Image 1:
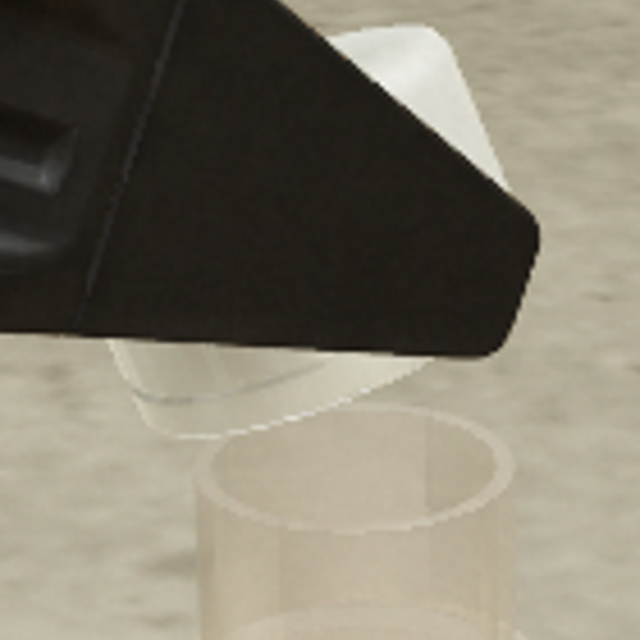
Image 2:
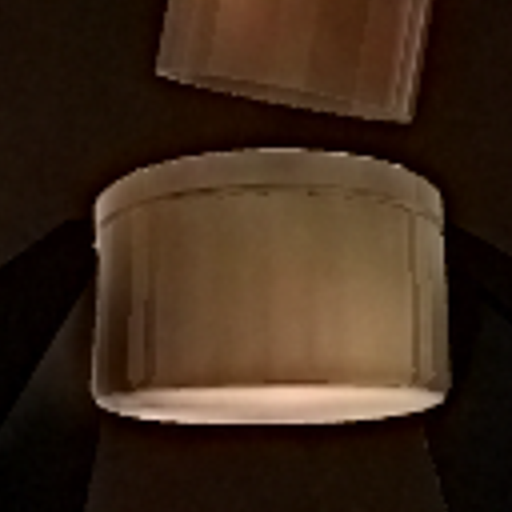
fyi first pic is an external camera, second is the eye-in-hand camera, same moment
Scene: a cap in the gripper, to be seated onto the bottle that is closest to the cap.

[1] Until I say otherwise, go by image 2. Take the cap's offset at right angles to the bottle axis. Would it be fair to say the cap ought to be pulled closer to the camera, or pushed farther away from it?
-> pushed
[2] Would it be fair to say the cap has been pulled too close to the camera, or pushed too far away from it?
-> pulled
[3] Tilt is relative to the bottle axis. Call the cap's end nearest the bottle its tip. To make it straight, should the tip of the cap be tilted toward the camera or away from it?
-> The tip should be tilted 19° toward the camera.
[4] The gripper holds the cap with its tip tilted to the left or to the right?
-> The tip is tilted to the left.
